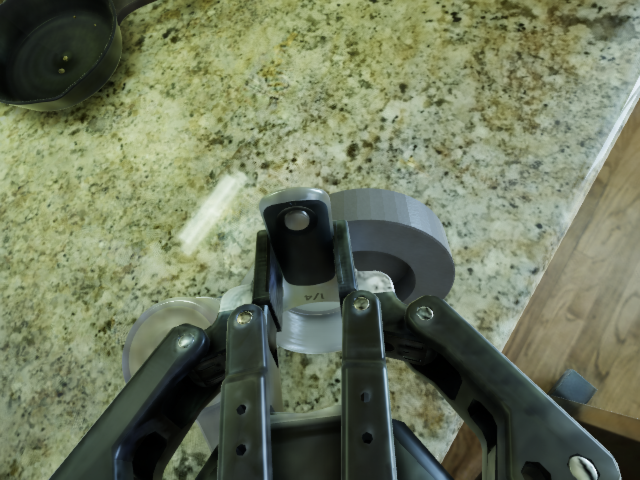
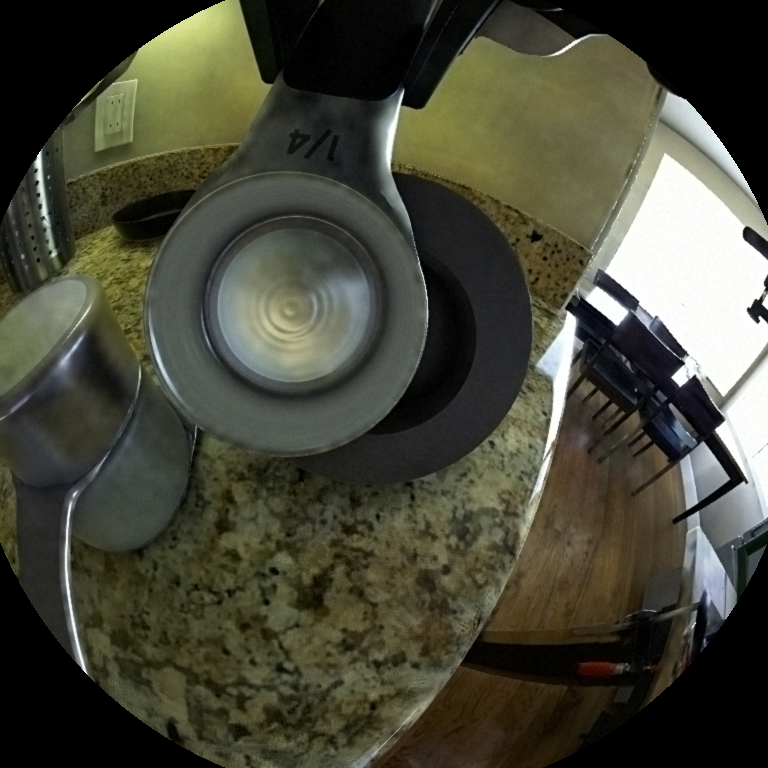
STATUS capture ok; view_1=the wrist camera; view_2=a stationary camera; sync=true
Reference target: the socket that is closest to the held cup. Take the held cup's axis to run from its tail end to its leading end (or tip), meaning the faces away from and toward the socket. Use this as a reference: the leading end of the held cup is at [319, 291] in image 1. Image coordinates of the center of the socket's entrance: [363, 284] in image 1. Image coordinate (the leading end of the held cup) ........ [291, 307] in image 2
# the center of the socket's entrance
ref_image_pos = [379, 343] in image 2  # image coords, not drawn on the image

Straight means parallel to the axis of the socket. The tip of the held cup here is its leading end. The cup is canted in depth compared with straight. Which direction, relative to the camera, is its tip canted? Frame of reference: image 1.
Toward the camera
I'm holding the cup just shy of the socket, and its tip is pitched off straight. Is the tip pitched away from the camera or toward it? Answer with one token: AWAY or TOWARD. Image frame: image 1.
TOWARD
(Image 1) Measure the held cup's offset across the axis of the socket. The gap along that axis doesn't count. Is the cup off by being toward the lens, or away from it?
Toward the lens, 4.6 mm.
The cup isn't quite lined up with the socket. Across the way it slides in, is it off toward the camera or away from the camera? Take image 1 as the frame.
toward
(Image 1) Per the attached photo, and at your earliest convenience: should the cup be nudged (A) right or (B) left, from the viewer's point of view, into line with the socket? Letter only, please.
A
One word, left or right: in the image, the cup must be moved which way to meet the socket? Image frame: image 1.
right
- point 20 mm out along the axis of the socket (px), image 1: [365, 312]
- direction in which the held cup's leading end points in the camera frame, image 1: [-0.06, -0.74, 0.67]
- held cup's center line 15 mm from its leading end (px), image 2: [281, 316]
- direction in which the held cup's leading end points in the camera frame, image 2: [-0.16, -0.39, 0.91]
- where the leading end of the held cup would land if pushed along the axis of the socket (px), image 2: [297, 305]
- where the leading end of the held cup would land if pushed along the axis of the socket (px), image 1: [319, 280]
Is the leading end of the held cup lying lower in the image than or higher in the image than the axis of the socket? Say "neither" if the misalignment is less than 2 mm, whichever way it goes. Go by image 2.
higher
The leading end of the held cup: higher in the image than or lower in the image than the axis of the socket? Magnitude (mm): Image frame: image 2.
12.4 mm higher
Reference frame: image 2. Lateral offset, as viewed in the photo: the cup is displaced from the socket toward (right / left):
Left
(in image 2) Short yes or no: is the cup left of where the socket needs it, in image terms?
Yes
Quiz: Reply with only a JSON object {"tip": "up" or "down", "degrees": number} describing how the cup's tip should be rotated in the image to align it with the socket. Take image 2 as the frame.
{"tip": "down", "degrees": 4}
